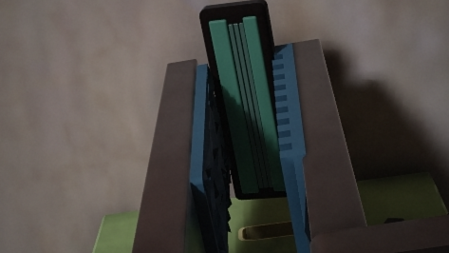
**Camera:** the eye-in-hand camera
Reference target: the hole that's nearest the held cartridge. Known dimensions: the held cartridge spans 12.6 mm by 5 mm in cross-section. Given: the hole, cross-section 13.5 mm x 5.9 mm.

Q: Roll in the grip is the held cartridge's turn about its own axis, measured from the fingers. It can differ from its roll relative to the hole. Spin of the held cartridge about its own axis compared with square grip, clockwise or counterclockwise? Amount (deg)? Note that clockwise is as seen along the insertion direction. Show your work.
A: Across its leading end, its midline runs from (236, 197) to (298, 192)
Square in the fingers, that would run from (236, 199) to (299, 190)
So it's rolled about 10° clockwise
=> 10° clockwise

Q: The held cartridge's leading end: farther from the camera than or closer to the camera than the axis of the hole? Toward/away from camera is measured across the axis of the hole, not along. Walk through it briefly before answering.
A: Leading end at (267, 195), hole at (275, 230)
Gap along the axis ≈ 7.0 mm
Pushed straight in, it lands at (272, 226)
Its miss has a component of 3.9 px farther from the camera
Scale that way ≈ 2.19 px/mm
Offset = 3.9 / 2.19 = 1.8 mm
=> farther

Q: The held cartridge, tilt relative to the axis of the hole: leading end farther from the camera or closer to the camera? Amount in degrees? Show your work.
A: If it were straight, the held cartridge would be seen about 66° from end-on
It's seen about 62° from end-on
Its rear end leans 66 - 62 = 4° closer to the camera, so its leading end points farther from the camera
=> 4° farther

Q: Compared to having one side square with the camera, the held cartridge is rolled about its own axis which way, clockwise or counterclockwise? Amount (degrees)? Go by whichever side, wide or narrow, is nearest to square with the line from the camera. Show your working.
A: Across its leading end, its midline runs from (236, 197) to (298, 192)
Square to the camera, that would run from (236, 200) to (299, 189)
So it's rolled about 14° clockwise
=> 14° clockwise

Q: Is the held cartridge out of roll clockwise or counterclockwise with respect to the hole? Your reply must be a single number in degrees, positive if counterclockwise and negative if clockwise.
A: -11

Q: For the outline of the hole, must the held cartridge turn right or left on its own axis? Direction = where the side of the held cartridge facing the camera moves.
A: right

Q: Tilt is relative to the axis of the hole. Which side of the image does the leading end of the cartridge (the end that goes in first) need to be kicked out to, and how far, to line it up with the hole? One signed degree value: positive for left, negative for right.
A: 2°

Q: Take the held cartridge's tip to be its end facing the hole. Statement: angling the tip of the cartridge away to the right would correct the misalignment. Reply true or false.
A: false
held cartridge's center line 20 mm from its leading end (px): (250, 103)
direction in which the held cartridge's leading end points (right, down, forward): [0.18, 0.90, 0.39]
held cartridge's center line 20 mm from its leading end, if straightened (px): (253, 100)
